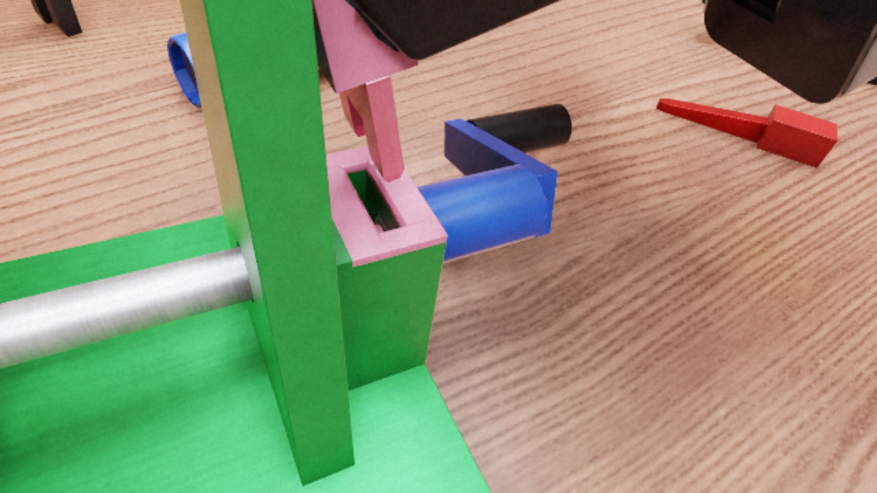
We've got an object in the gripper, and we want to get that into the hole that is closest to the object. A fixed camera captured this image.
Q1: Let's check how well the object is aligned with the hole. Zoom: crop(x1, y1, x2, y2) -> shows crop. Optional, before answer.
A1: crop(200, 0, 600, 400)
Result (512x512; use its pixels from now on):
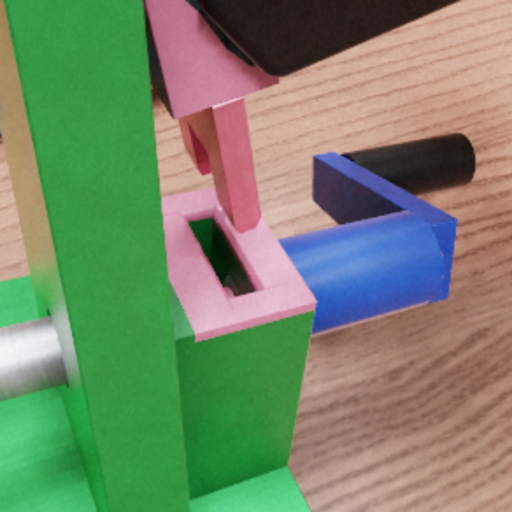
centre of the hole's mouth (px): [220, 249]
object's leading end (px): [224, 193]
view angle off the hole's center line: 48 degrees
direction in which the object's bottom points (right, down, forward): [0.06, 0.60, 0.80]
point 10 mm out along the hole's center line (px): [222, 200]
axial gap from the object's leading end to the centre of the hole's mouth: 11 mm
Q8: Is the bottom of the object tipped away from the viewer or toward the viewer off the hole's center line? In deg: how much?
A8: away, 6 degrees
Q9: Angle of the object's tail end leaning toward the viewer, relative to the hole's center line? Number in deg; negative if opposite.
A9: 6
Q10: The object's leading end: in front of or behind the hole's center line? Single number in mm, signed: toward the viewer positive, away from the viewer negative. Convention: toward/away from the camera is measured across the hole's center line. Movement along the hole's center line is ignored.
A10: 0
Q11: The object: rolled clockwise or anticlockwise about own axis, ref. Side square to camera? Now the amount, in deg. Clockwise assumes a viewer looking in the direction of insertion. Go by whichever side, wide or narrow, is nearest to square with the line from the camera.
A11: anticlockwise, 15 degrees
